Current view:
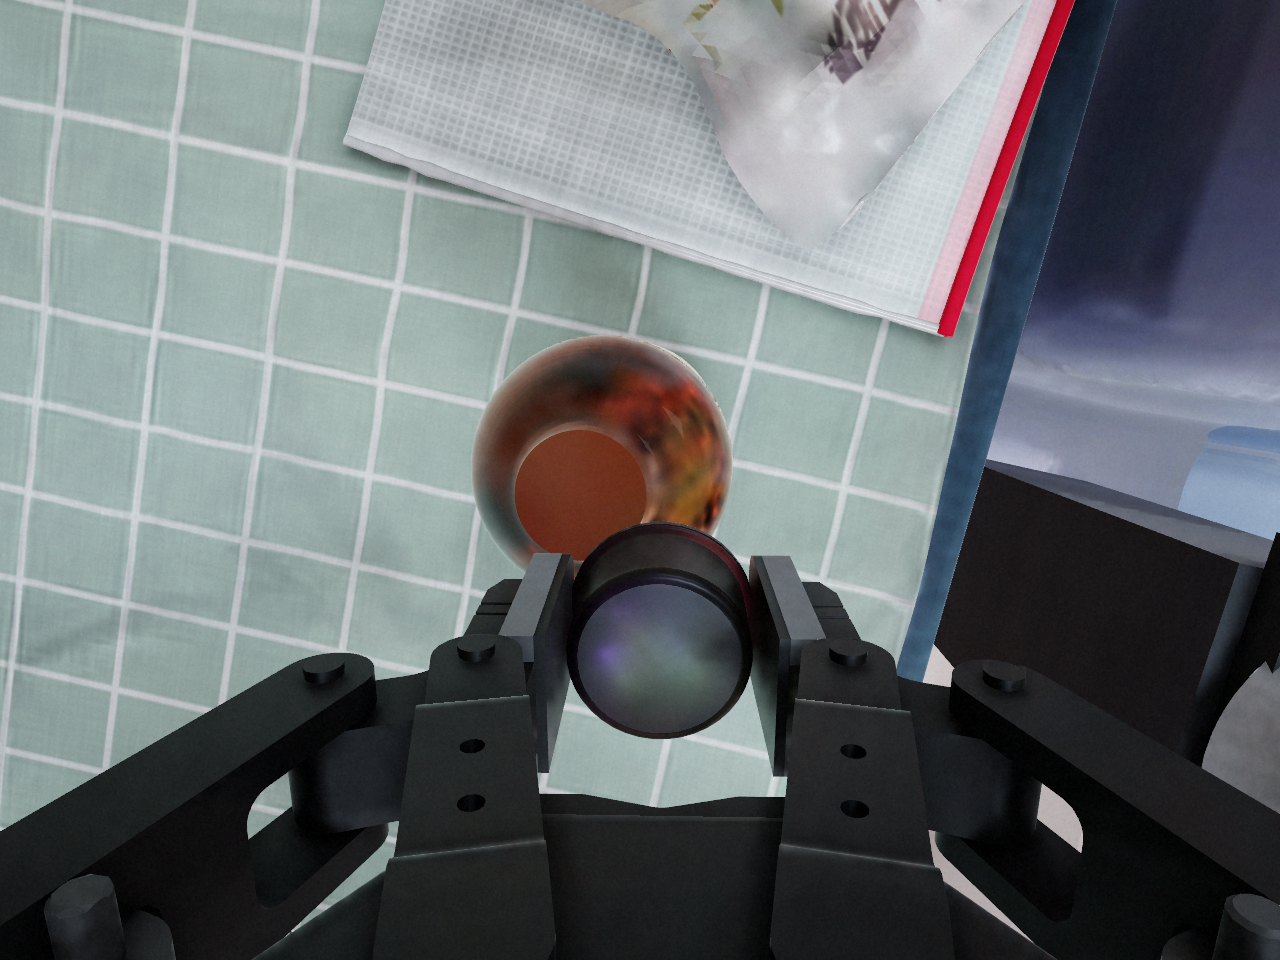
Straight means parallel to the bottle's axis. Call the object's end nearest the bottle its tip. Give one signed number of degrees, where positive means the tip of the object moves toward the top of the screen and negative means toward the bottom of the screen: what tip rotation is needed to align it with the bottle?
-6.9
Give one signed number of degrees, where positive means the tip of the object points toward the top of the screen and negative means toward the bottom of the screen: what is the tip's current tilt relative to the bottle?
6.9
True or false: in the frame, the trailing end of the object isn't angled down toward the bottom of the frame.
False
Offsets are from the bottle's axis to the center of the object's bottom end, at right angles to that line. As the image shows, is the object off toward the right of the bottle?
Yes
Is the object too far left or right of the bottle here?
right
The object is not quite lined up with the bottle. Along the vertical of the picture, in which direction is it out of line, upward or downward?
Downward
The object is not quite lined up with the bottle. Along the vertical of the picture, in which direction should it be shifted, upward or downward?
Upward
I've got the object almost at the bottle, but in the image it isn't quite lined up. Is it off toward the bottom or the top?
bottom
